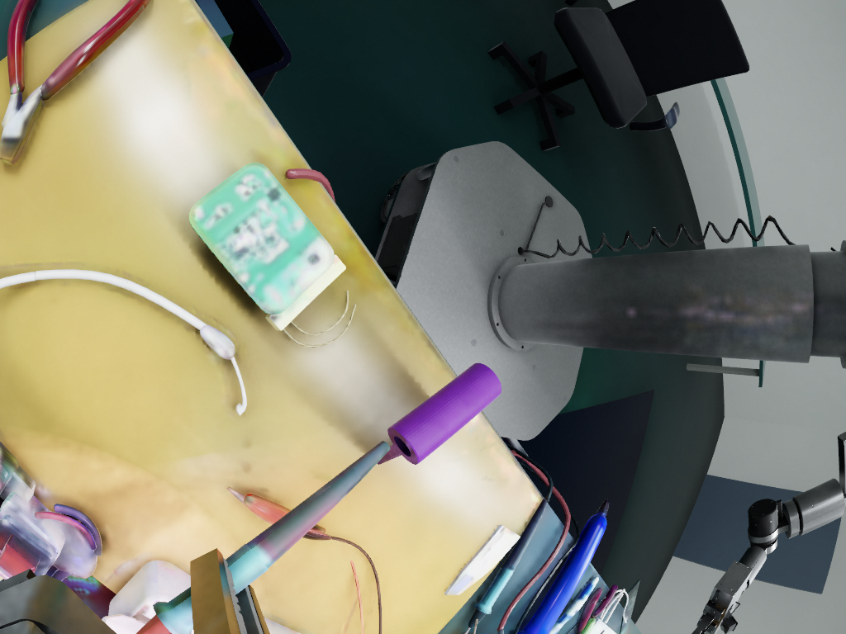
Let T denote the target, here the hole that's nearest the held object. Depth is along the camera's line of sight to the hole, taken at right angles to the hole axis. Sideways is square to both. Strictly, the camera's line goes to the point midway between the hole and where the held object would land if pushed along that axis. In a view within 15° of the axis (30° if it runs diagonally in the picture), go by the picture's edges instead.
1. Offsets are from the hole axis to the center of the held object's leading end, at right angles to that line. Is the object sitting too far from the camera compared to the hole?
Yes
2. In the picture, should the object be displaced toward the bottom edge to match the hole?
Yes
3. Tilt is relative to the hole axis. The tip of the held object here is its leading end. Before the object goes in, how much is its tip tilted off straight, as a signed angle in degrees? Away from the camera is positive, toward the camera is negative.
+14°
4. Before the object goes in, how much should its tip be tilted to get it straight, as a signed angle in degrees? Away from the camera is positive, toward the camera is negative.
-14°
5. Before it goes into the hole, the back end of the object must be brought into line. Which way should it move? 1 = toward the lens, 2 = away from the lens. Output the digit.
2
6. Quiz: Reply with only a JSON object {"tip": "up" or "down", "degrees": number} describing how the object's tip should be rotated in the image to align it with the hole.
{"tip": "down", "degrees": 5}
